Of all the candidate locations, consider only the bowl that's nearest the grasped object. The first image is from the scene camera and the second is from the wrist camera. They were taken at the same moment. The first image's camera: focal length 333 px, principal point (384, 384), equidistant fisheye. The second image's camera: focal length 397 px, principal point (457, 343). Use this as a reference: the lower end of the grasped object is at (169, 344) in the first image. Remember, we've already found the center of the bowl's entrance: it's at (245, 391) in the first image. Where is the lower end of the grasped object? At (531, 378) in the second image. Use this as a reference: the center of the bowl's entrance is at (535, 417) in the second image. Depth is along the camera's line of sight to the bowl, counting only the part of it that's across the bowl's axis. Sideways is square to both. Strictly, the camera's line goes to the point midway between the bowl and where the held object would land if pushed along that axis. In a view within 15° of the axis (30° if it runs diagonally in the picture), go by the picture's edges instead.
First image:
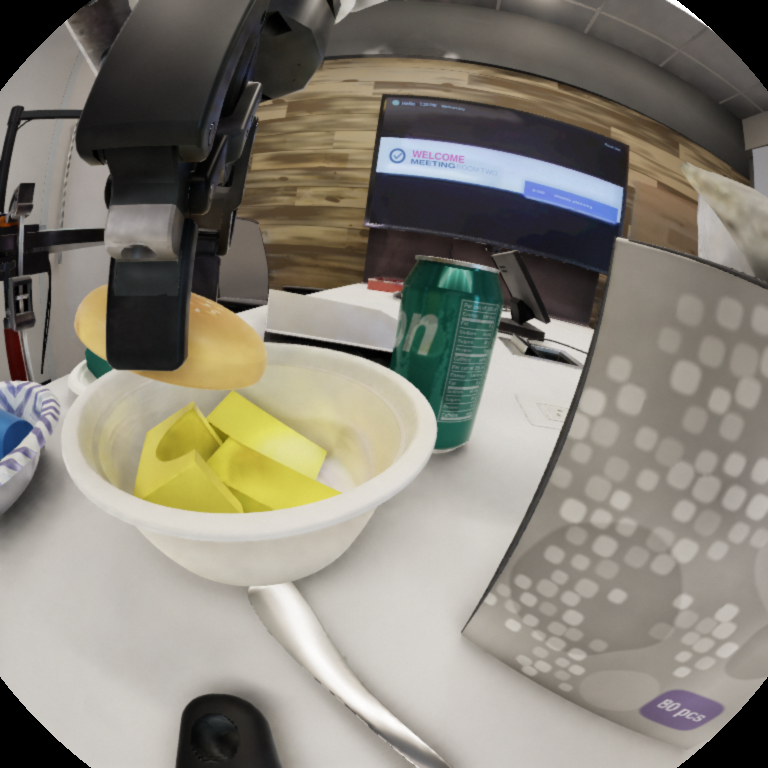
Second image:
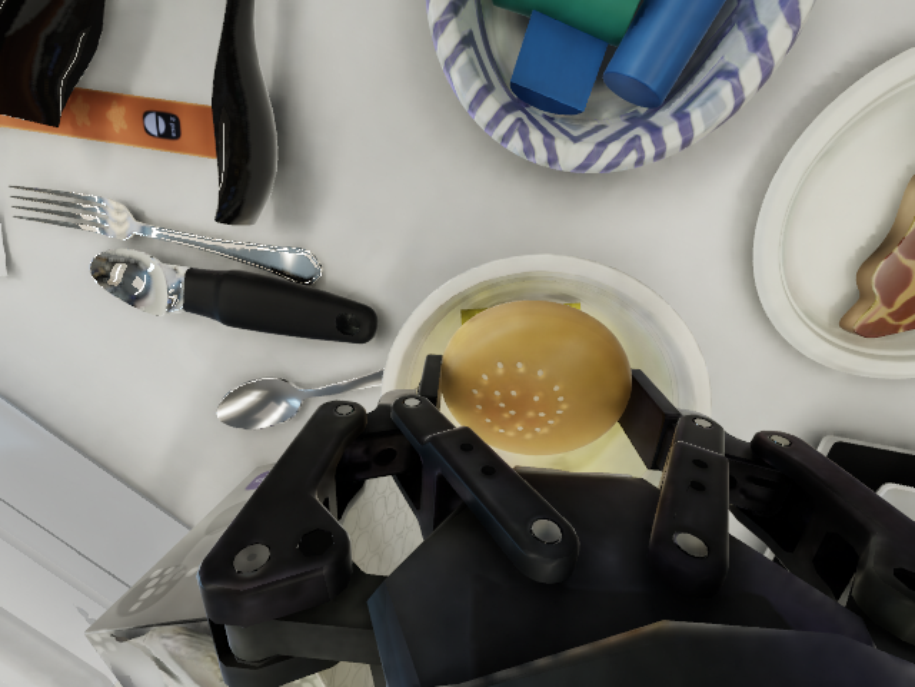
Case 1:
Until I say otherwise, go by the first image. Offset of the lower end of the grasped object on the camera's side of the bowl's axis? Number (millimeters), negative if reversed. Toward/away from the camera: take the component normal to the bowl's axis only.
+2

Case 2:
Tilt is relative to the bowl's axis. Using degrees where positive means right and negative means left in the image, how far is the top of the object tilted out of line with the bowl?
19.6°

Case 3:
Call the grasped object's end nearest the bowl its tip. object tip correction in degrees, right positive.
19.6

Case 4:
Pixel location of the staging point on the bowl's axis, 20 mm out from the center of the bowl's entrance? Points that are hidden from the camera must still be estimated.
(245, 344)

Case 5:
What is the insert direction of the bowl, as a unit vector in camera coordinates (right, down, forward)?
[-0.13, 0.93, 0.35]

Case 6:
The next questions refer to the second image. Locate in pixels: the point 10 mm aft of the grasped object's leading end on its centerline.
(531, 395)

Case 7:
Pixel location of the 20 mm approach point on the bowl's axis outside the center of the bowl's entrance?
(536, 439)

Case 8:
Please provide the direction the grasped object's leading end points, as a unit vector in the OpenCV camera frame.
[0.14, -0.61, 0.78]

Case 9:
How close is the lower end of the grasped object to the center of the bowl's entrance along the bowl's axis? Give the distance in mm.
22 mm

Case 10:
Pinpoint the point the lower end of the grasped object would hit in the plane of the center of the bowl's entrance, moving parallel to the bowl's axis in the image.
(530, 359)

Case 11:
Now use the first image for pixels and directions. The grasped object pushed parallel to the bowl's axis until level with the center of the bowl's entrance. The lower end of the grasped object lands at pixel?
(174, 399)
